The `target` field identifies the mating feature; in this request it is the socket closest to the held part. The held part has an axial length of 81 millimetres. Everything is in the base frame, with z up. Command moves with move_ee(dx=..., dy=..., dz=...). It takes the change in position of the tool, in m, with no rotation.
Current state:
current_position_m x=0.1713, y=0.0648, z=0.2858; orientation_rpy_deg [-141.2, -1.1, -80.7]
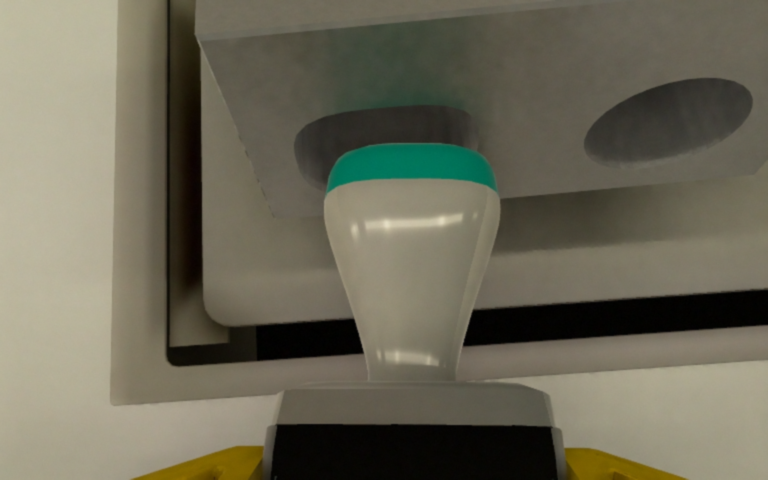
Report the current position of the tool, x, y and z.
x=0.1713, y=0.0648, z=0.2858
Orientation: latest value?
[-141.2, -1.1, -80.7]
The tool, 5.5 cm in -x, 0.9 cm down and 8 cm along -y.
move_ee(dx=-0.0550, dy=-0.0800, dz=-0.0090)
